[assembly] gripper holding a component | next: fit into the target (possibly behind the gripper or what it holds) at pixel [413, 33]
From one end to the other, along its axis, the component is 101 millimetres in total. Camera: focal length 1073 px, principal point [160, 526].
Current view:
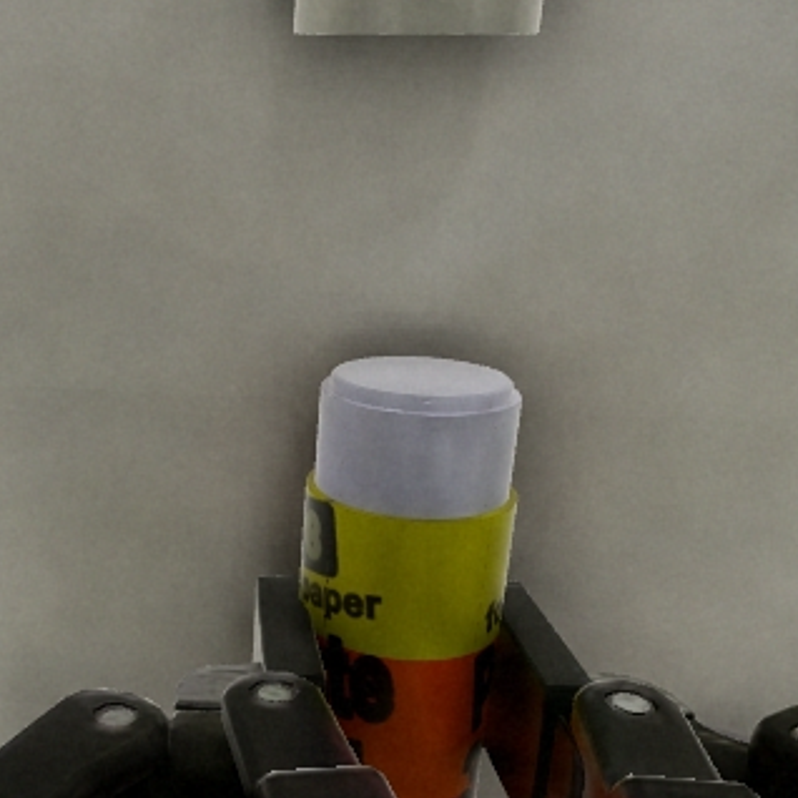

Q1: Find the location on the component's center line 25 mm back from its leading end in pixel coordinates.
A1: [404, 543]

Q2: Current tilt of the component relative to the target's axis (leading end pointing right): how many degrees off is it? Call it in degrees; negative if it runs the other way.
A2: -0.3

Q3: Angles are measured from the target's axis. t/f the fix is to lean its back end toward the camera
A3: false

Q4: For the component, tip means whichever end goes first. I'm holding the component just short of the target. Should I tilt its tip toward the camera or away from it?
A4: Toward the camera.

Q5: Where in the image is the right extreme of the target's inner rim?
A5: [529, 33]

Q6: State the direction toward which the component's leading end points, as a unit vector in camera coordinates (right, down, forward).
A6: [0.01, -0.93, -0.37]

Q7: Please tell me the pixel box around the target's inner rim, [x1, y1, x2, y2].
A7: [301, 31, 529, 34]

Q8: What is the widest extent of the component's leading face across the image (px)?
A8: 184

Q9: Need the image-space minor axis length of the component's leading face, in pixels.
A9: 41

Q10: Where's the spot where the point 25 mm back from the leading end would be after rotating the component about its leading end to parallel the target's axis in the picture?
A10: [403, 539]

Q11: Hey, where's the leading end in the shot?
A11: [421, 374]

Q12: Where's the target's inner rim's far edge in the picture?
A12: [415, 31]

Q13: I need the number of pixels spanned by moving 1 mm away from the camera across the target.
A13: 0.2

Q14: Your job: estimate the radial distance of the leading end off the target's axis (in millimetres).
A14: 5.5
